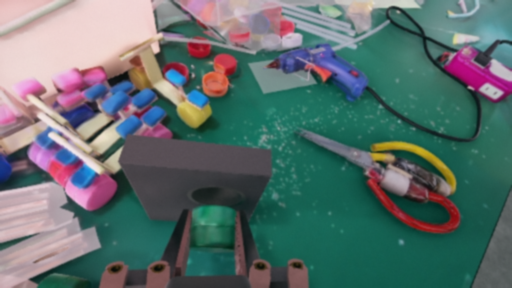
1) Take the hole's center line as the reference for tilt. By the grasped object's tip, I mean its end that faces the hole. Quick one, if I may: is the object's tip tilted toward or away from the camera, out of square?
Toward
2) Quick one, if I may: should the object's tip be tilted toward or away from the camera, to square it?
Away
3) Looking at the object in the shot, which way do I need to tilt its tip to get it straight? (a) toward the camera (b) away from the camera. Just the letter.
b
